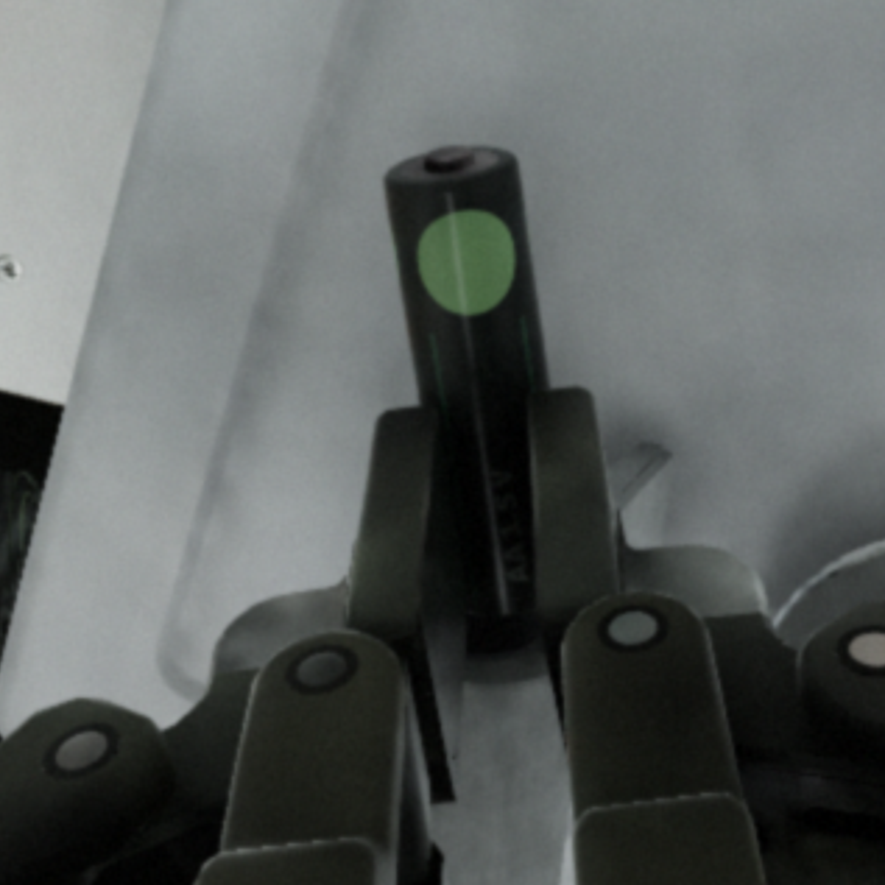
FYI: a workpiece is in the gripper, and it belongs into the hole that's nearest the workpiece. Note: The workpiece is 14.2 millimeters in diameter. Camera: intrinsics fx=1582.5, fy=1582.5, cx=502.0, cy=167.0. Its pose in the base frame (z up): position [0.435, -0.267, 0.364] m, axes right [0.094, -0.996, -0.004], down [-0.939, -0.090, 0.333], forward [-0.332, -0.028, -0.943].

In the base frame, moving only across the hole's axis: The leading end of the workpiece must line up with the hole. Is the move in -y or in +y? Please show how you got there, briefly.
Move right ≈ -3.6 mm, along [0.00, -1.00, 0.06]
Move away from the camera ≈ -0.5 mm, along [0.00, -0.06, -1.00]
y: -3.6 × -1.0 + -0.5 × -0.06 = 3.6 mm
Answer: +y
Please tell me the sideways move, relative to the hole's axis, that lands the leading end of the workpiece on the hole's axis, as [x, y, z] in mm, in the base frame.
[0.0, 3.6, 0.2]
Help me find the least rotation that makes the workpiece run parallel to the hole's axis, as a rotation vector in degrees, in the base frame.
[0, -3, -13]
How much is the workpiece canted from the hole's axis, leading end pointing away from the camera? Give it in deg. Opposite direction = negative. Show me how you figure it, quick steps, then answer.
If it were straight, the workpiece would be seen about 56° from end-on
It's seen about 59° from end-on
Its rear end leans 59 - 56 = 3° away from the camera, so its leading end points toward the camera
Answer: -3
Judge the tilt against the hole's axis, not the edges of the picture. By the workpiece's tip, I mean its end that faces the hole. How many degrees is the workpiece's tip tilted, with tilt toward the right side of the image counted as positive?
13°
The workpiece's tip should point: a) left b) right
a
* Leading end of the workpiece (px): (514, 587)
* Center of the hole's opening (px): (479, 611)
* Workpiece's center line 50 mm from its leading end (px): (448, 158)
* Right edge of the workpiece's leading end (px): (578, 581)
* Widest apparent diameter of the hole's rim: 136 px
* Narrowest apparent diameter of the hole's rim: 81 px
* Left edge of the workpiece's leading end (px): (451, 592)
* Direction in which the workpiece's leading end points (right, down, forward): [0.14, 0.95, 0.27]
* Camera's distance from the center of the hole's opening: 18.4 cm
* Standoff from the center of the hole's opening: 3.3 mm
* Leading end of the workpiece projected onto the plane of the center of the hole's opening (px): (511, 612)
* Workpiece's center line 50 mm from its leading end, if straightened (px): (562, 164)
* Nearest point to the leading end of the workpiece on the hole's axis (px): (482, 585)
